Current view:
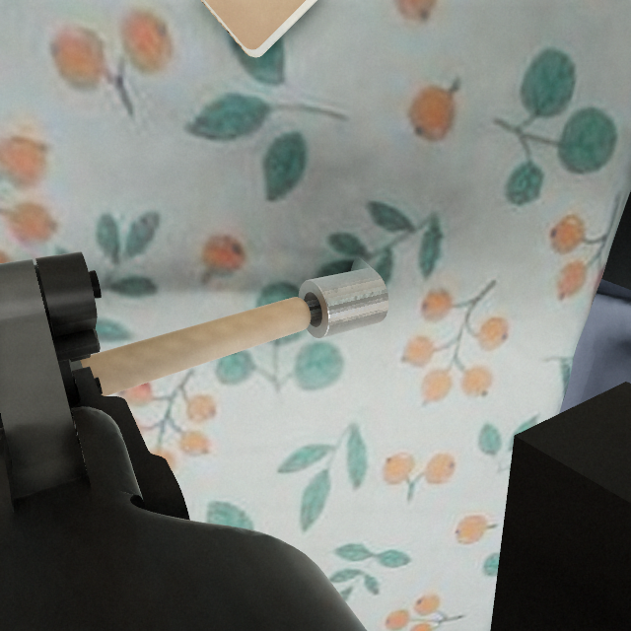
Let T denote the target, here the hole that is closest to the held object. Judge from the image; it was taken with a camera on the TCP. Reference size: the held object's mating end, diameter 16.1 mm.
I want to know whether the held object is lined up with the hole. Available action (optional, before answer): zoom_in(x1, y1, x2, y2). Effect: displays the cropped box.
zoom_in(210, 220, 370, 380)
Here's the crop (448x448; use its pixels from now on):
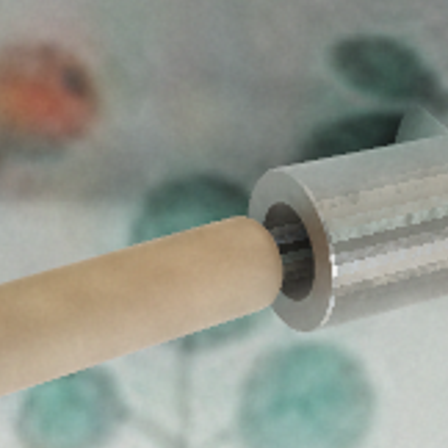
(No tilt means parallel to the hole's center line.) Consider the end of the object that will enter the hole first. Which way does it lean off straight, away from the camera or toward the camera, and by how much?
Away from the camera, 6°
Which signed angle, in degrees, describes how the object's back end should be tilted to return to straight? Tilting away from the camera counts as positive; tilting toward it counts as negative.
+6°
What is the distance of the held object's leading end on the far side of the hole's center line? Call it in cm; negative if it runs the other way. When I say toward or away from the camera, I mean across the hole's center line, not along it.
0.39
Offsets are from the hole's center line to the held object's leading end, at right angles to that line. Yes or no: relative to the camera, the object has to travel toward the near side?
Yes
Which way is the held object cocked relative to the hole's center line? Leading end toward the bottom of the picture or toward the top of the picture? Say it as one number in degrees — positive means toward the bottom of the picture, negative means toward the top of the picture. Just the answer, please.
-3
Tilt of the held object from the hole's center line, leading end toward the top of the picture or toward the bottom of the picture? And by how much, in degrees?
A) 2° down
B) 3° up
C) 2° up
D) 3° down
B
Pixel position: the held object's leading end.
[266, 257]
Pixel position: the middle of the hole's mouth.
[288, 251]
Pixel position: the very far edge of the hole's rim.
[265, 257]
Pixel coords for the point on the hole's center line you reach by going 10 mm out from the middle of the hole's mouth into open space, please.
[235, 264]
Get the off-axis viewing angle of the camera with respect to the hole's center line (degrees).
62°
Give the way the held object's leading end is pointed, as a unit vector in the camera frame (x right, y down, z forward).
[0.78, -0.25, 0.57]
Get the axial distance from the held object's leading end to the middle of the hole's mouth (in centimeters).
0.21 cm
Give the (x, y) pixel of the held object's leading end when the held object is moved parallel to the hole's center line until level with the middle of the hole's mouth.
[277, 254]
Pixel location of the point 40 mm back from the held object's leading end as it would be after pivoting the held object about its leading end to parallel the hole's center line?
[44, 309]
